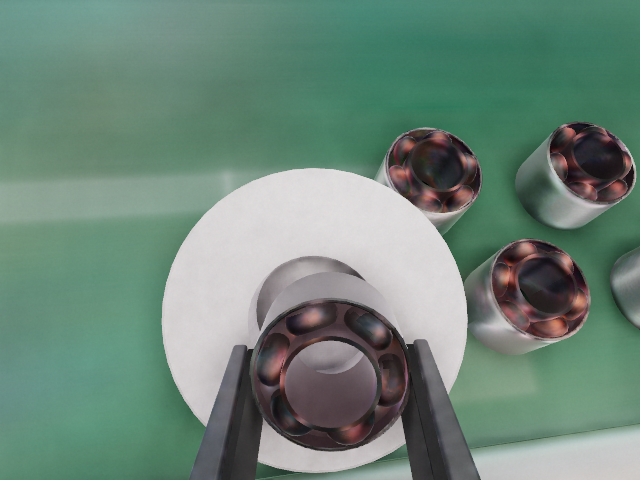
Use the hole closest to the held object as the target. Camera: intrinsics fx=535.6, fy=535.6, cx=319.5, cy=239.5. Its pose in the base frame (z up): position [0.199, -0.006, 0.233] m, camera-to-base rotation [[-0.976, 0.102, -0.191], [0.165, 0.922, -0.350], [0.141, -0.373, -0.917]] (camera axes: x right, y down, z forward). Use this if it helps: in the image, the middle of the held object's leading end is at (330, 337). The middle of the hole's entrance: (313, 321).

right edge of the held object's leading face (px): (398, 337)
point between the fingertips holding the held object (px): (331, 382)
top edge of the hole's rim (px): (313, 255)
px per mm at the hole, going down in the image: 2.9
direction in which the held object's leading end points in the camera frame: [0.02, -0.16, 0.99]
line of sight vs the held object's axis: 20 deg
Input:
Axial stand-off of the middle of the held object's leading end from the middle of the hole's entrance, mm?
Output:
Unclear when looking along the axis: roughly 0 to 16 mm. A side view would help.
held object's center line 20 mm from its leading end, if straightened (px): (330, 351)
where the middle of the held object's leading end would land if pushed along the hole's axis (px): (330, 333)
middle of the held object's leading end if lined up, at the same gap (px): (313, 325)
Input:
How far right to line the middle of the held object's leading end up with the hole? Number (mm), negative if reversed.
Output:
-6
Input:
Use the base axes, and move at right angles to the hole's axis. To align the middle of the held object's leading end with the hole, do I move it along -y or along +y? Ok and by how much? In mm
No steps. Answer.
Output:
5 mm -y
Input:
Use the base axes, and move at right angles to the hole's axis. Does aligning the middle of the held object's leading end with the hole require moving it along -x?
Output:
no
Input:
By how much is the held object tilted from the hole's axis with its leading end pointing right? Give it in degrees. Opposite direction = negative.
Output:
0
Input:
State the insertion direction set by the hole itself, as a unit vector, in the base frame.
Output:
[-0.21, -0.37, -0.91]
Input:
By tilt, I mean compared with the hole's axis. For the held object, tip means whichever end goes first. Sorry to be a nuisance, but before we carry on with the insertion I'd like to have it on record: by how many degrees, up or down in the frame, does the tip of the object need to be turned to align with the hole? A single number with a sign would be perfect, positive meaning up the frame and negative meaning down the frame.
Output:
-8°
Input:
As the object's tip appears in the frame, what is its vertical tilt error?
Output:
Tip tilted up
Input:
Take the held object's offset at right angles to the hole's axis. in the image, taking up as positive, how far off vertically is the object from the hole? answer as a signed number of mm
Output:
-4 mm
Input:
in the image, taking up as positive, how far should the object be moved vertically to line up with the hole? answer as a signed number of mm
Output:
+4 mm
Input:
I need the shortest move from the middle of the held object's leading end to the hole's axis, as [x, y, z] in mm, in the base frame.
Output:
[5.2, -4.7, 0.7]
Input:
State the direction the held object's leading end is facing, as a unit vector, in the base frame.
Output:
[-0.22, -0.49, -0.84]
